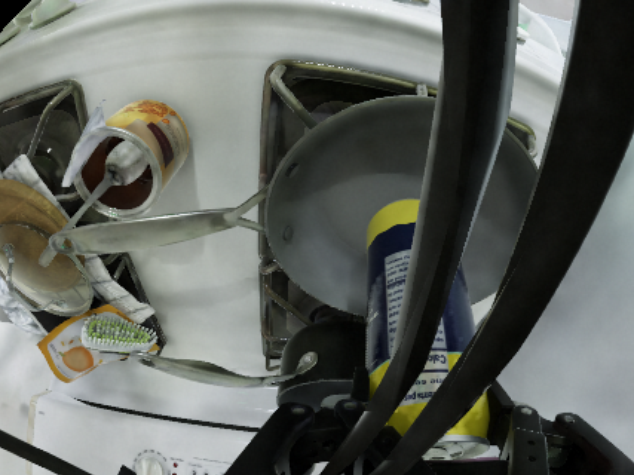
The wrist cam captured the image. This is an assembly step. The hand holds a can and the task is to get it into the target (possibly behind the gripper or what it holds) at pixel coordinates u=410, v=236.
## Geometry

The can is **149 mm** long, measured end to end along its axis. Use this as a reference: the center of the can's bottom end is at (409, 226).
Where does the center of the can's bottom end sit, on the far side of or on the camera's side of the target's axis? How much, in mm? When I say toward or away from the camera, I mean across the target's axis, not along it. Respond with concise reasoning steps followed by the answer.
Leading end at (409, 226), target at (410, 236)
Gap along the axis ≈ 6.3 mm
Pushed straight in, it lands at (408, 220)
Its miss has a component of 16.0 px towards the camera
Scale that way ≈ 1.09 px/mm
Offset = 16.0 / 1.09 = 14.7 mm
So: camera's side, 14.7 mm
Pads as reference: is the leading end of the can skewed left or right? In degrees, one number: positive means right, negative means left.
-2
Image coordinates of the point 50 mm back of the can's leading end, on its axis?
(415, 281)
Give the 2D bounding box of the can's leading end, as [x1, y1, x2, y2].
[372, 197, 444, 251]
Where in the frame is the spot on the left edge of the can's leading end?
(373, 231)
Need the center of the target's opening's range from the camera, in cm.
24.5 cm
